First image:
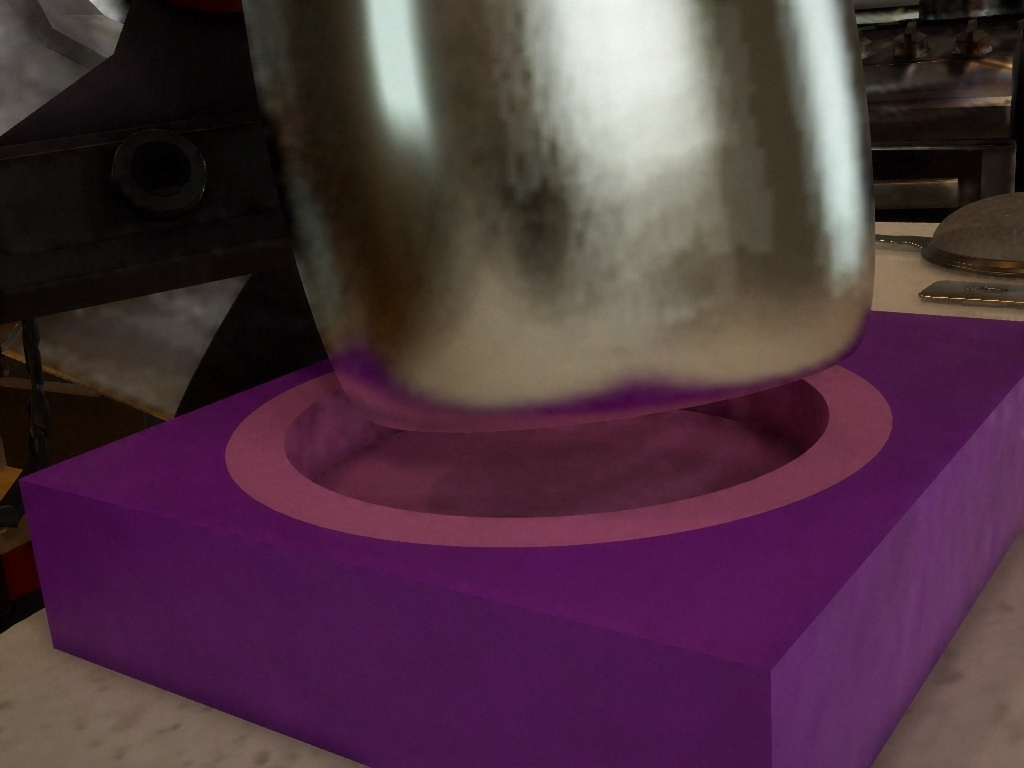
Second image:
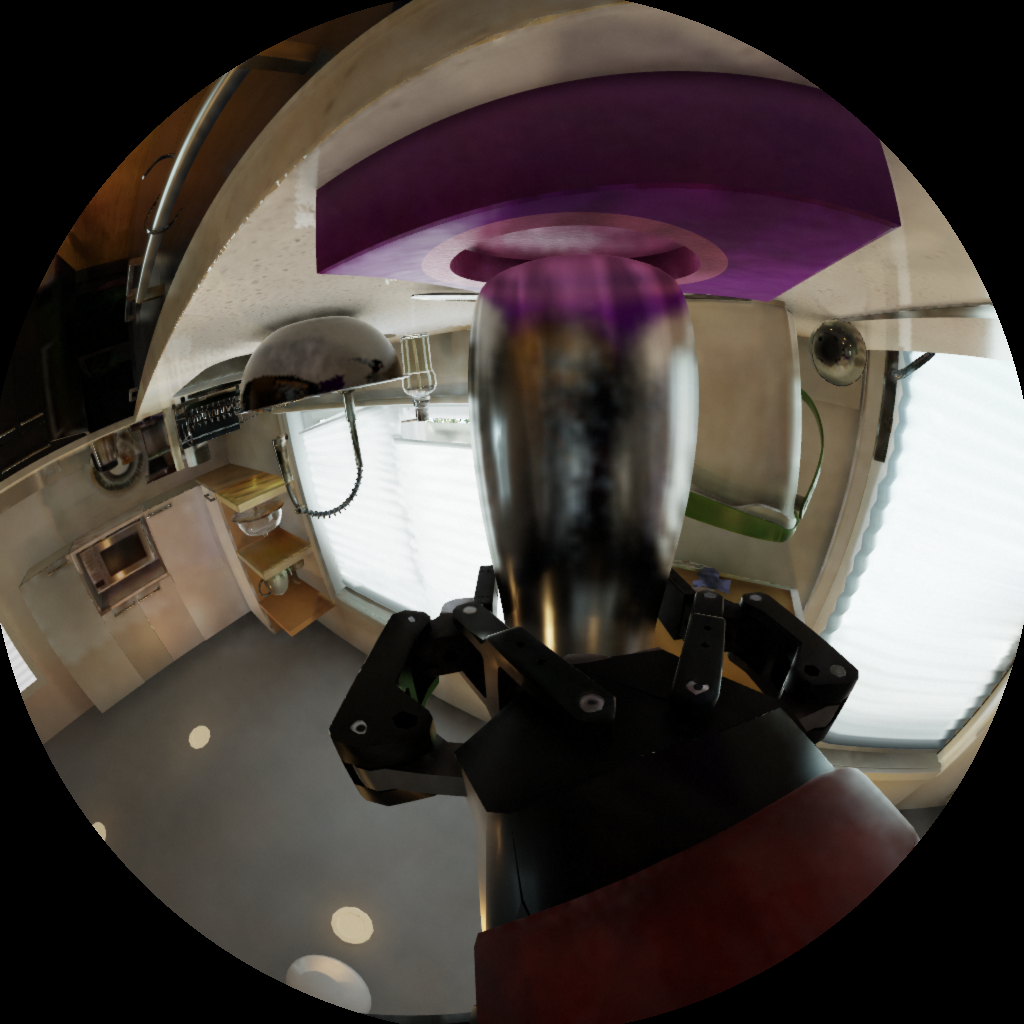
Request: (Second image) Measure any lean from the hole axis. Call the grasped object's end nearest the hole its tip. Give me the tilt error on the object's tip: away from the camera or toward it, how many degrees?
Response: Away from the camera, 9°

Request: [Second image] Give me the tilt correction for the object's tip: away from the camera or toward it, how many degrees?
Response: Toward the camera, 9°

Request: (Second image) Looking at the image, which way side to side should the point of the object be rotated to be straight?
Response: Right

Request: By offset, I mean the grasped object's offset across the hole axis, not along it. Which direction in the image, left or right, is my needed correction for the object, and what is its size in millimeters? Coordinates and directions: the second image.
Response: Left, 0.8 mm

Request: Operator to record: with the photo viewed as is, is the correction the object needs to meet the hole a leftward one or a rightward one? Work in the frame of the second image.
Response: Leftward

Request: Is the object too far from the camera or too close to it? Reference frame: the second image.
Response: Too far from the camera, by 12.3 mm.
